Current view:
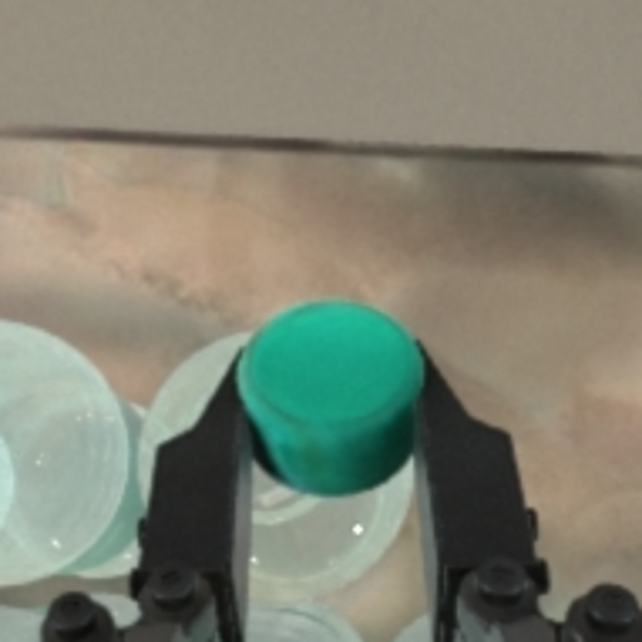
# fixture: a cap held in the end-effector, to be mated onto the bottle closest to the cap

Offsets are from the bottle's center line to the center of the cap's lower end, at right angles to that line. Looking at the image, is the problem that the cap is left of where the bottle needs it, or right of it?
It's right of it.
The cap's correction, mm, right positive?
-13.6 mm
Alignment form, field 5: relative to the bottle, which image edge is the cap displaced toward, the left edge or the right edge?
Right edge
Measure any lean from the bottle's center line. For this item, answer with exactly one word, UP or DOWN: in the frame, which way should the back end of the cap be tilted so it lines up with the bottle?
DOWN
